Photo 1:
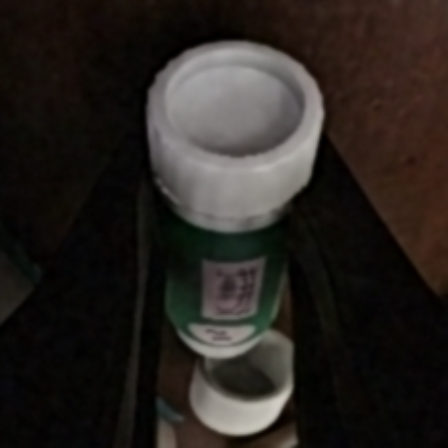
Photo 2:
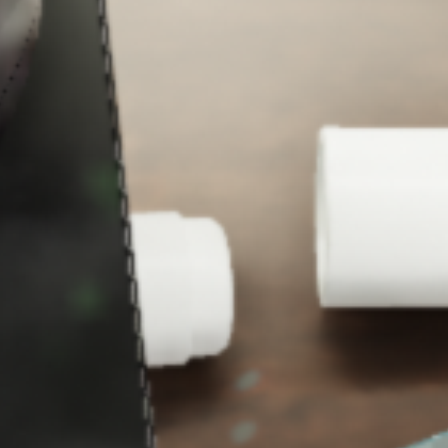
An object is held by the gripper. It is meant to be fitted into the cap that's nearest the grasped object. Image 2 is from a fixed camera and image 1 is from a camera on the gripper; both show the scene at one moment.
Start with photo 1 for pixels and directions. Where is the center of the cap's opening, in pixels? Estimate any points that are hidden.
(249, 361)

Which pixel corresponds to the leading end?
(220, 323)

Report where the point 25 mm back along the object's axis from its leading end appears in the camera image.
(223, 276)

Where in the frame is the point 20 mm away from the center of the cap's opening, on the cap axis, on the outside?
(265, 317)

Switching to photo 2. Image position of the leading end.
(220, 285)

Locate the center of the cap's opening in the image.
(320, 217)

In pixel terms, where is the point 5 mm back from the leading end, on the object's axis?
(174, 288)

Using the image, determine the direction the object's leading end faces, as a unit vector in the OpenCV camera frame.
[0.97, -0.05, 0.25]

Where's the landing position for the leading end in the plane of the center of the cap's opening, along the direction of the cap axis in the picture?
(320, 285)

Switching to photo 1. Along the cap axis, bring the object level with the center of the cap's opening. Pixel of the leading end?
(213, 346)

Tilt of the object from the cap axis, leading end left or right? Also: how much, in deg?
3° right

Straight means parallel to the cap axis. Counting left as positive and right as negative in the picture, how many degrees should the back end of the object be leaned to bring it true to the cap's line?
-3°

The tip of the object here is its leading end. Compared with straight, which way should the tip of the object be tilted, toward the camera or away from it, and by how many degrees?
Toward the camera, 10°

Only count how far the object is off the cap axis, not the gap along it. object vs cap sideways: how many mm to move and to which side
7.3 mm, right

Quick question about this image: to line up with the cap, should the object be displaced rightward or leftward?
It should be displaced rightward.
